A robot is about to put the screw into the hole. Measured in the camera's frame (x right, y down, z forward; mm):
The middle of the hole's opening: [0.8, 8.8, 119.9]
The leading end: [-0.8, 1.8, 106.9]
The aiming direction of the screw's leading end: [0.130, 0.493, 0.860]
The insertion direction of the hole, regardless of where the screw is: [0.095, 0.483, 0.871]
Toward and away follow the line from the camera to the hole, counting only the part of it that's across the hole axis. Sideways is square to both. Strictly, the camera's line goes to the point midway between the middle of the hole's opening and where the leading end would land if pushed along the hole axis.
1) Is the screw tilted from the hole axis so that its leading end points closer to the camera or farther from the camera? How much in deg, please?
1° closer
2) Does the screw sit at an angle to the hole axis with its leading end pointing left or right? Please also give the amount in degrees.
2° right
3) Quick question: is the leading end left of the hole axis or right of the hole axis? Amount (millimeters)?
0 mm
